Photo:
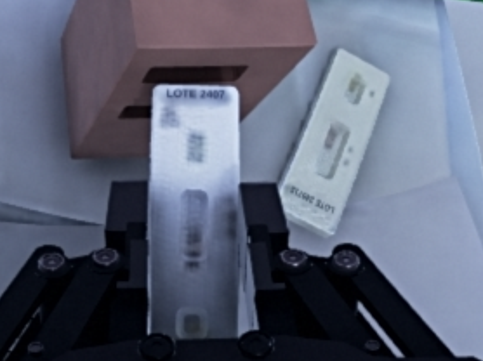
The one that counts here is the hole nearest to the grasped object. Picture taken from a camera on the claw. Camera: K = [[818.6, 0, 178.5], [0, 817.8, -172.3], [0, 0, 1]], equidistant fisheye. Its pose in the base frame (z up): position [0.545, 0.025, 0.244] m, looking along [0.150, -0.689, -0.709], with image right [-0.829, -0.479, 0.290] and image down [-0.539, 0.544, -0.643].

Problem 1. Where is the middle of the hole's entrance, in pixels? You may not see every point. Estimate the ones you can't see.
(195, 74)
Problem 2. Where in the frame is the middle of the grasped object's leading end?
(195, 88)
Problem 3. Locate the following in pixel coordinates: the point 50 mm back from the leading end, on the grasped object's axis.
(192, 295)
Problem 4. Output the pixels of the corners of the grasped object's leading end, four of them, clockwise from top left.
(153, 83), (238, 85), (236, 92), (153, 90)
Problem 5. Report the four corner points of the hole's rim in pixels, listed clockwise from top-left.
(150, 66), (250, 65), (236, 81), (140, 83)
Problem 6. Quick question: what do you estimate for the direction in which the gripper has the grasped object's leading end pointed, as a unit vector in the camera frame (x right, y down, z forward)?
[0.02, -0.77, 0.63]
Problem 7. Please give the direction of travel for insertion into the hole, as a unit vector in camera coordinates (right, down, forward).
[-0.14, -0.76, 0.63]
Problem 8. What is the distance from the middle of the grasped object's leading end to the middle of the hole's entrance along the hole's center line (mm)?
5 mm
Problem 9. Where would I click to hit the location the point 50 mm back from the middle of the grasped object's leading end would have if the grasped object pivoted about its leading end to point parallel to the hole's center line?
(230, 292)
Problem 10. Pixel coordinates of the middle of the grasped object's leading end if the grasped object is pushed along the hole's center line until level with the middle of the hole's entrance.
(192, 67)
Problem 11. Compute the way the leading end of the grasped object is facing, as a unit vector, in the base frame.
[0.49, -0.87, 0.05]
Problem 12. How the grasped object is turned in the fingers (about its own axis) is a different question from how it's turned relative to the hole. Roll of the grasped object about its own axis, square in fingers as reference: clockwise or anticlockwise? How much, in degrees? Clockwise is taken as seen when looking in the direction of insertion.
anticlockwise, 1°
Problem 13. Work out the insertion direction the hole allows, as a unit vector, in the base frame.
[0.62, -0.78, 0.00]
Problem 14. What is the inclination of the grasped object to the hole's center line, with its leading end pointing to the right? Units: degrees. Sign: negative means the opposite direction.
+10
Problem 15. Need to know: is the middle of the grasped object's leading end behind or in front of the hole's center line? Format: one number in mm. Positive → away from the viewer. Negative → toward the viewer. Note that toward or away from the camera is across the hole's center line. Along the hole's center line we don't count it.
-5
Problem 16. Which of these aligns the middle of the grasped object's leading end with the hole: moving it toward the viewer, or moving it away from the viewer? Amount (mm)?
away, 5 mm
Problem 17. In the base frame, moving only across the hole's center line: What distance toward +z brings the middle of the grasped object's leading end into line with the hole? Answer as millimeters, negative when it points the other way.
-4
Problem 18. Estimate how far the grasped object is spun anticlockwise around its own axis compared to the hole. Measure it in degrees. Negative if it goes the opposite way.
+16
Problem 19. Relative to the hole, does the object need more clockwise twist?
Yes.
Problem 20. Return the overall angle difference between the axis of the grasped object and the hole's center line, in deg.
10°
